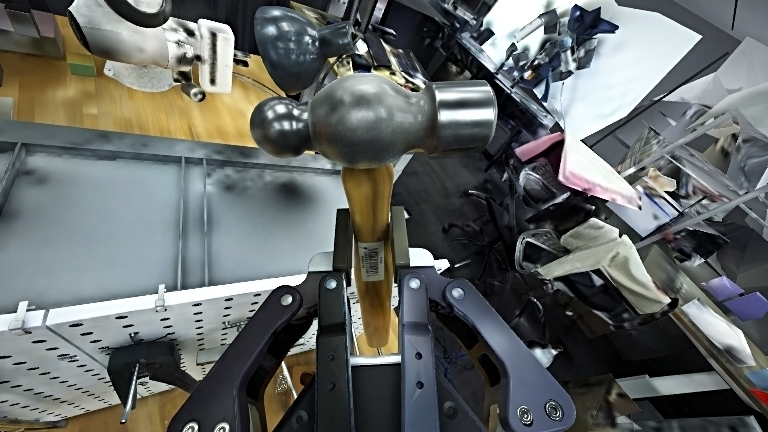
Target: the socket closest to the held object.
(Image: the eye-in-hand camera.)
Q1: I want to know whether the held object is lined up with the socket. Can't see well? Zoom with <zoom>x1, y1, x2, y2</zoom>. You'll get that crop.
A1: <zoom>270, 232, 470, 432</zoom>
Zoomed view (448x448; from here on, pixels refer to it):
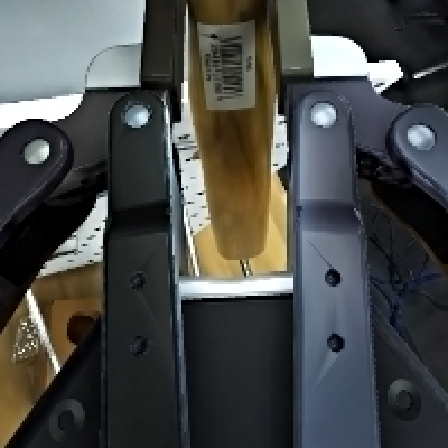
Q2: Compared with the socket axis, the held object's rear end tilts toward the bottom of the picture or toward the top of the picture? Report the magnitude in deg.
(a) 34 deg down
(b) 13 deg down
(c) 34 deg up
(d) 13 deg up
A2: d
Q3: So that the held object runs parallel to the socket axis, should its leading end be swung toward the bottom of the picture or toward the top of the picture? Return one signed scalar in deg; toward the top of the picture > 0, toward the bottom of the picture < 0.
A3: 13
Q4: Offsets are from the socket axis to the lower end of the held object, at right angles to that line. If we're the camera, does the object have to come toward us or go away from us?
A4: toward us
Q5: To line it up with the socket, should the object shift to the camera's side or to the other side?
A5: the camera's side
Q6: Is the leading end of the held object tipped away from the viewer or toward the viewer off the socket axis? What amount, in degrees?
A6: Away, 23 deg
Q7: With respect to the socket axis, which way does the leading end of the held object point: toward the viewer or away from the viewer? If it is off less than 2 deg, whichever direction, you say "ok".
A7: Away
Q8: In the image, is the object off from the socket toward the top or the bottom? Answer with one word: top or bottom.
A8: bottom
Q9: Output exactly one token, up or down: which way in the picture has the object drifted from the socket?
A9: down
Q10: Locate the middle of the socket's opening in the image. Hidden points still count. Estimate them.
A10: (86, 327)
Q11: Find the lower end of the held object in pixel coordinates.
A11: (240, 239)
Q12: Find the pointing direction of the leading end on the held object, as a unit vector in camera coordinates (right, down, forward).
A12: [0.00, 0.63, 0.78]
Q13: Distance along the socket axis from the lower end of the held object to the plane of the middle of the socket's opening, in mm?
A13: Unclear from this far: about 261 to 327 mm. A closer look would help.
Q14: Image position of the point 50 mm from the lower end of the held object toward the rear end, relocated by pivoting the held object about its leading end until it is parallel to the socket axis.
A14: (284, 212)
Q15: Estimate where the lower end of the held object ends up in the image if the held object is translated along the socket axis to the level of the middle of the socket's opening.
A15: (92, 328)
